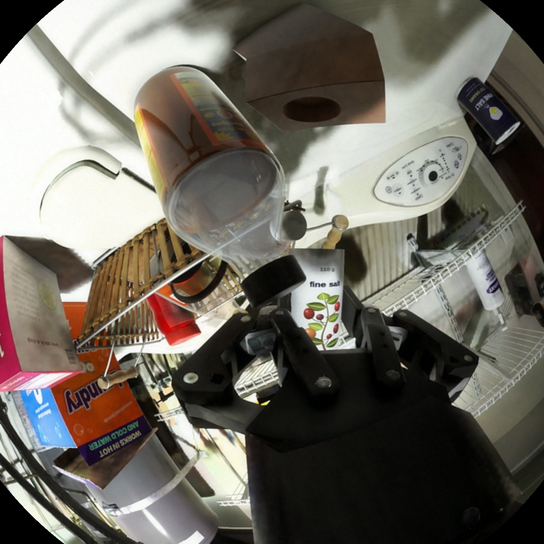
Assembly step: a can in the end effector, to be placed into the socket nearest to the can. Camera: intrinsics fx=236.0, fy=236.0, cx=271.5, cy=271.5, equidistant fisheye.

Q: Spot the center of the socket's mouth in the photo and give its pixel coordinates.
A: (311, 110)
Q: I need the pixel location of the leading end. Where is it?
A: (315, 248)
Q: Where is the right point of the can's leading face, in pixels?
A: (344, 249)
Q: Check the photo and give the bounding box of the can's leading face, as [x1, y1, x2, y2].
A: [287, 248, 344, 249]
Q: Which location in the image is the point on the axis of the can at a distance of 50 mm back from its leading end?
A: (313, 317)
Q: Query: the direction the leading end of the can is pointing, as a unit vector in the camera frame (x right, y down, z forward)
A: [0.01, -0.99, -0.10]
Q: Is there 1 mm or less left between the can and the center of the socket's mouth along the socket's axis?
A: No
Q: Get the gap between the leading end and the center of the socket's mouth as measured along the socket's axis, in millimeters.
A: 103.4 mm
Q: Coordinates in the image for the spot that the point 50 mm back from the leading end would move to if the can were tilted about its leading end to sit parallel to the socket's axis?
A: (314, 315)
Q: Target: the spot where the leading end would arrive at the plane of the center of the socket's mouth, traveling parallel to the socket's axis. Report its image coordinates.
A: (311, 110)
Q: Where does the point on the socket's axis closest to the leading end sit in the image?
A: (316, 248)
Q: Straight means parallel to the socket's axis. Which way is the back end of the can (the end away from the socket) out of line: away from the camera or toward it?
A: Toward it
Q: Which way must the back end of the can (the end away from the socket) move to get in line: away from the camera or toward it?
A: Away from the camera
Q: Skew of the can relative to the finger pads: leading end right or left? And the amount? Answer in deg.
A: 0°
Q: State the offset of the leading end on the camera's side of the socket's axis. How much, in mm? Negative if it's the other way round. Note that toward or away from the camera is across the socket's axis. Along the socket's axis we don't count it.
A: -0.3
